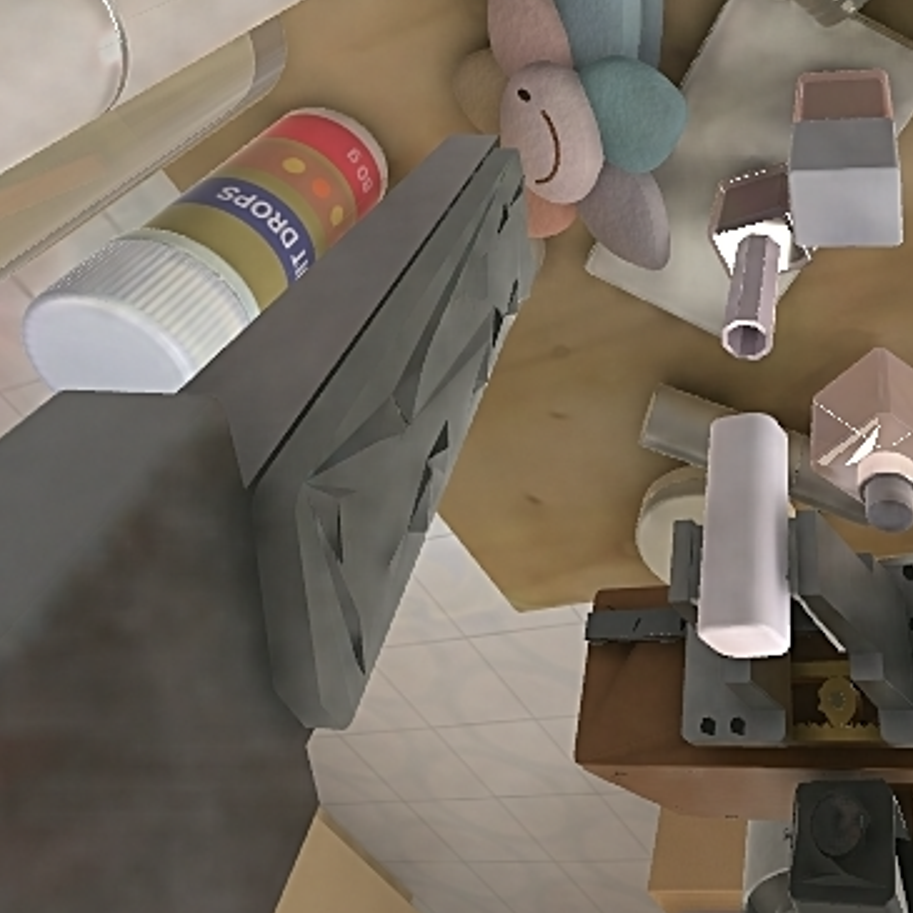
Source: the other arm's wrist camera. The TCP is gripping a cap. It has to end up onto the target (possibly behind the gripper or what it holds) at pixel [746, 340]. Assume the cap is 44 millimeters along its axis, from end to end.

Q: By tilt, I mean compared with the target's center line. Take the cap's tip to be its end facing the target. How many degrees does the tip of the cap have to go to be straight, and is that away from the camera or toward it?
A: 13.0°, away from the camera

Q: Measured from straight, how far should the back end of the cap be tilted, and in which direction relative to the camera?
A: 13.0°, toward the camera

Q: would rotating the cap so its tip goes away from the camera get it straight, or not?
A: yes

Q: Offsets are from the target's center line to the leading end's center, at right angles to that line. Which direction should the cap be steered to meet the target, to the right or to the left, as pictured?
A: It should be steered to the left.

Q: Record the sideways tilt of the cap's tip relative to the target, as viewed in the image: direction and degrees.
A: Left, 5.0°

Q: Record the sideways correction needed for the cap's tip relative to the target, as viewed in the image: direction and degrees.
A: Right, 5.0°

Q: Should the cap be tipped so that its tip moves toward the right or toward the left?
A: Its tip should move toward the right.
